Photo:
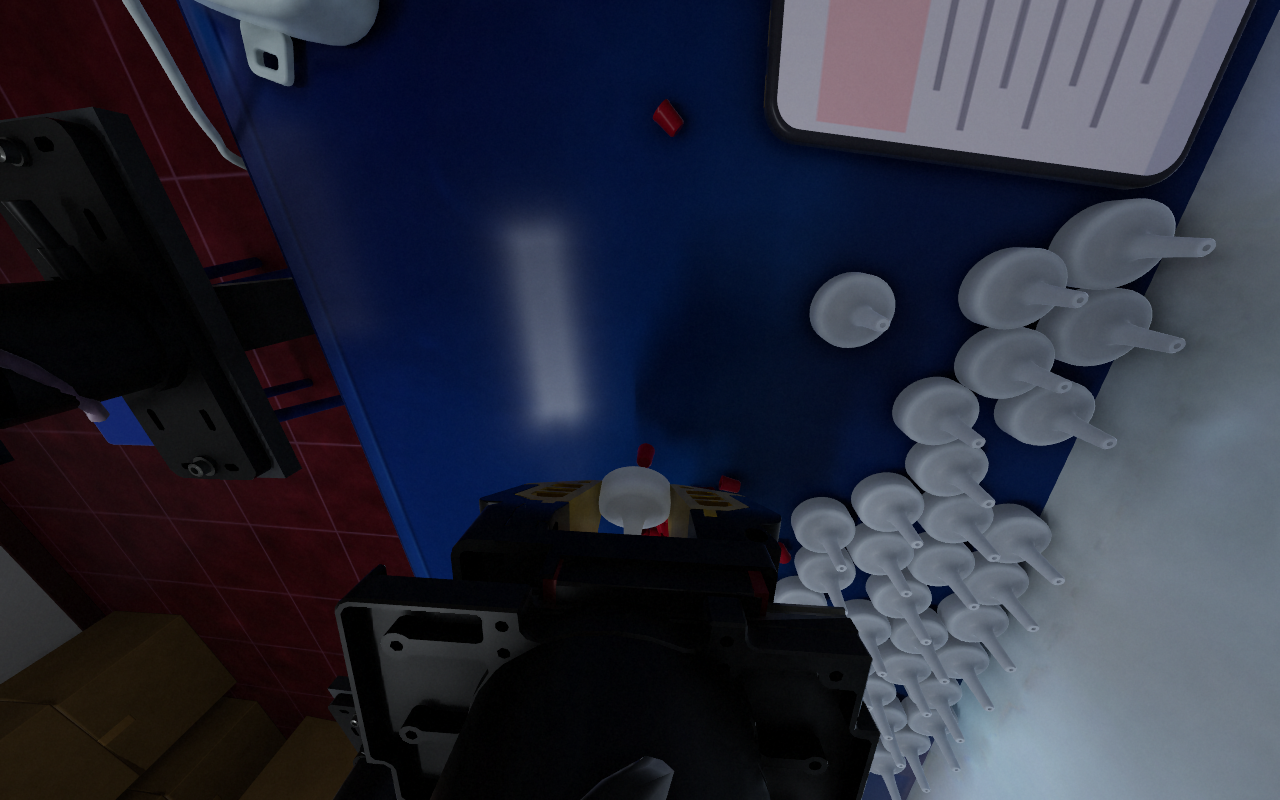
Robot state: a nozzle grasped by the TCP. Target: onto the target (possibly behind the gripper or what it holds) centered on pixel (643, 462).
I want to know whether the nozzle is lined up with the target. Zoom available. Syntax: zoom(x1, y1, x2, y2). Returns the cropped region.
zoom(570, 410, 690, 530)
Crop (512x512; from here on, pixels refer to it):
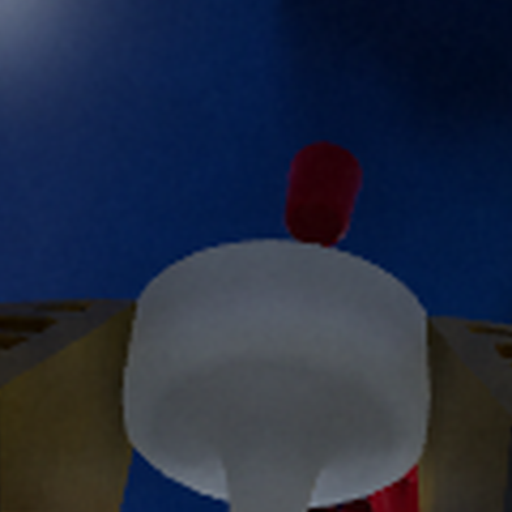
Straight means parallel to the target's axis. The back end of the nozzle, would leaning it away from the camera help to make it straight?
No
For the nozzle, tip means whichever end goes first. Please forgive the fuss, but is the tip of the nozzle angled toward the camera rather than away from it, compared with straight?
Yes
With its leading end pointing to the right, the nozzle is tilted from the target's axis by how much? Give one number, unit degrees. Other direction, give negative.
-7
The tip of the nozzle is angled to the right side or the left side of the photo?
It is angled to the left side.
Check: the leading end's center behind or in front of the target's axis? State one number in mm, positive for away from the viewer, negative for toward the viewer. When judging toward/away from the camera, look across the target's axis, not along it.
9.6
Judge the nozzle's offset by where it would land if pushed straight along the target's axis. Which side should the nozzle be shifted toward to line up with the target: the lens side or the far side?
the lens side
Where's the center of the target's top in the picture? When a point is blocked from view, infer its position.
[315, 224]
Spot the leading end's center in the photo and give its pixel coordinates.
[282, 337]
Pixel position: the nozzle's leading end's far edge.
[258, 421]
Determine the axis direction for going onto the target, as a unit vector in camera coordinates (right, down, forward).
[0.13, -0.40, 0.91]
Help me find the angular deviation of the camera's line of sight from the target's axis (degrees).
34
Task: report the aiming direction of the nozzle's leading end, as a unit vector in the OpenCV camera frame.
[0.06, -0.65, 0.76]
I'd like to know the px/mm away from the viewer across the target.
7.8
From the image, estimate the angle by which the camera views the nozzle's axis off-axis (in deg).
54
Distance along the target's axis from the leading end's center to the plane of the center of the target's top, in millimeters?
7.7 mm
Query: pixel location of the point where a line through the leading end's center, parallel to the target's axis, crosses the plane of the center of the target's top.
[291, 294]
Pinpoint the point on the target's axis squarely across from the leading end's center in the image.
[306, 265]
